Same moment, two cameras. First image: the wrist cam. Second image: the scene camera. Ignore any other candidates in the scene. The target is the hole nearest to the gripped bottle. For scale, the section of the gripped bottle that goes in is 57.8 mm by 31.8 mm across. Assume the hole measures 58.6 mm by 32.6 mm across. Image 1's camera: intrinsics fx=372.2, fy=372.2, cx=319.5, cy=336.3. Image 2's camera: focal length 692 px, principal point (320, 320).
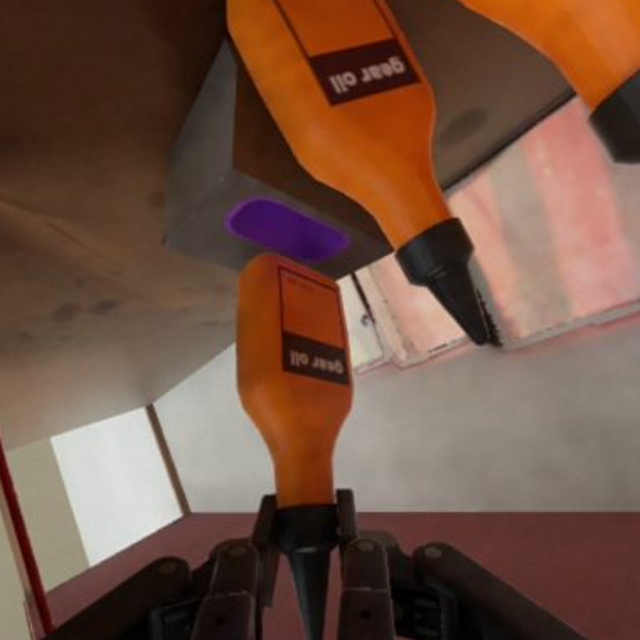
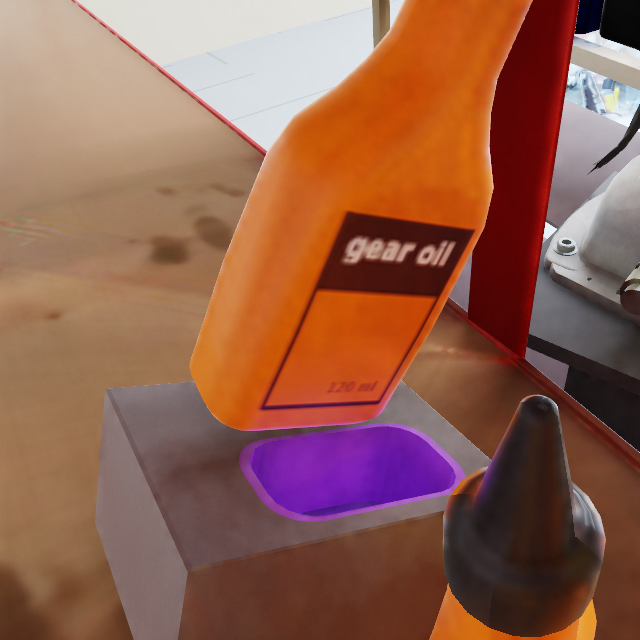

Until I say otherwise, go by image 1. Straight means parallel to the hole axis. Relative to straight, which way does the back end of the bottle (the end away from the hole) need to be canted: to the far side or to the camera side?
Far side

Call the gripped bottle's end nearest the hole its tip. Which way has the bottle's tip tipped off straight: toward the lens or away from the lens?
Away from the lens, by 13°.

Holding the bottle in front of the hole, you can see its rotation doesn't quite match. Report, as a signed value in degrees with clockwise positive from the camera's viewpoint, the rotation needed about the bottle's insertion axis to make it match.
+2 degrees

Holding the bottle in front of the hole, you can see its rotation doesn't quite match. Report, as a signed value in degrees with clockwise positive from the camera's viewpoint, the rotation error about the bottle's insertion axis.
-2 degrees

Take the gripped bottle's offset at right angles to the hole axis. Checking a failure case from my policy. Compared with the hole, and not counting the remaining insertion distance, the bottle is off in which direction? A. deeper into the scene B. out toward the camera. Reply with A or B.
A

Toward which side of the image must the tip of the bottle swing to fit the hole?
Right

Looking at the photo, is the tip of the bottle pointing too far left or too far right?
It's pointing too far left.

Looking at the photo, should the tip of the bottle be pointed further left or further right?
It should be pointed further right.
